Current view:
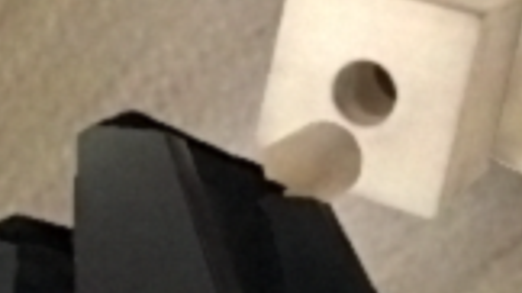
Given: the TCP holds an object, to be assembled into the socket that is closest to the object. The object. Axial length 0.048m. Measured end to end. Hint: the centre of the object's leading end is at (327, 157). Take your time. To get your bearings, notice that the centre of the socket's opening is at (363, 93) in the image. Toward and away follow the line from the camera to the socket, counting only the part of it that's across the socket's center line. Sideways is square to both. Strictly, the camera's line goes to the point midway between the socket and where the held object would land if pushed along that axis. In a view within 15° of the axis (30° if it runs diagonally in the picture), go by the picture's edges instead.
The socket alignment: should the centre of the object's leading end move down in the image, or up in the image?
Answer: up
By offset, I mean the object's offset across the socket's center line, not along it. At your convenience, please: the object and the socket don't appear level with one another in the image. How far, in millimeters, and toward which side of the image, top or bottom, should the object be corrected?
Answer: Toward the top, 4.8 mm
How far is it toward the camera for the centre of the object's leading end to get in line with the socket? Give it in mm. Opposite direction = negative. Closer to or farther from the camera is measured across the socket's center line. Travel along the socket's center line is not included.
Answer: -3.6
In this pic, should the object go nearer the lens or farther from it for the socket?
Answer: Farther
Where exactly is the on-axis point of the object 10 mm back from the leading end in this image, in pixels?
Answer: (295, 177)
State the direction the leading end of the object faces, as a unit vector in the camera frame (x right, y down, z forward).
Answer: [0.36, -0.07, 0.93]
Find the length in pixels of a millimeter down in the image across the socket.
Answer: 7.1
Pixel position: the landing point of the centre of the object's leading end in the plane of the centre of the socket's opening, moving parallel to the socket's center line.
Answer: (400, 111)
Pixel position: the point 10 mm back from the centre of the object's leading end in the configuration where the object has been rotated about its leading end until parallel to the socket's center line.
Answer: (295, 177)
